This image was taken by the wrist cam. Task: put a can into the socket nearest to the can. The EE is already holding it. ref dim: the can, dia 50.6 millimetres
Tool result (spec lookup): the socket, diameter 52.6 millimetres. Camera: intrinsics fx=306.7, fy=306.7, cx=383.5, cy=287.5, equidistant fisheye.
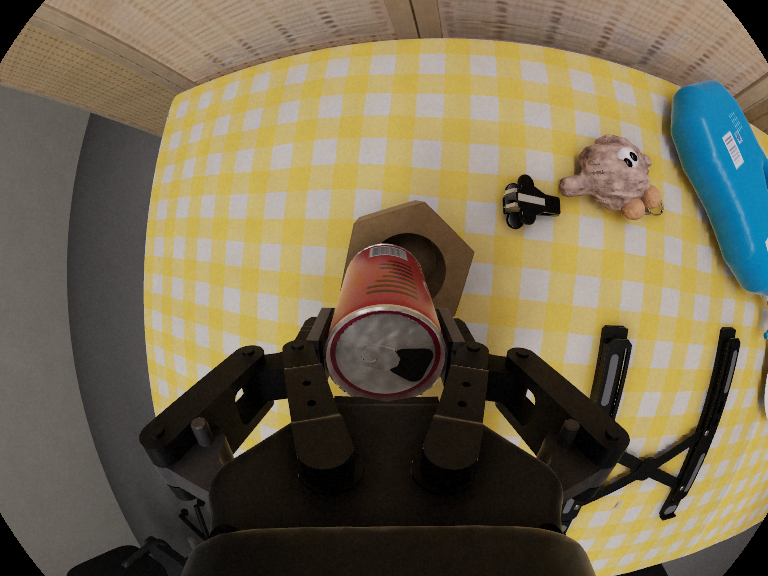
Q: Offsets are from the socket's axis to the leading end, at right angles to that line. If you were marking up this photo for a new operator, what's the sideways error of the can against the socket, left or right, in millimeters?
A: Left, 15.9 mm
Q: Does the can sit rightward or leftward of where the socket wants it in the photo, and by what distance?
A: Leftward, 15.9 mm
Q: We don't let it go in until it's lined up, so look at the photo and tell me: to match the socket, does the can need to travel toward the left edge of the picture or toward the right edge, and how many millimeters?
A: Toward the right edge, 15.9 mm
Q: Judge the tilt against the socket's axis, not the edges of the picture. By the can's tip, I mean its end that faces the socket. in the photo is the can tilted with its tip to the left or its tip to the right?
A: right
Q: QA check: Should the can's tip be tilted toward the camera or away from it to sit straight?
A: The tip should be tilted 6° away from the camera.
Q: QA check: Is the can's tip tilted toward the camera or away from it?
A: The tip is tilted 6° toward the camera.
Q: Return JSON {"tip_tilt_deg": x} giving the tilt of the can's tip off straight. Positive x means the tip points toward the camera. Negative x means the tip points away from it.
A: {"tip_tilt_deg": 6}
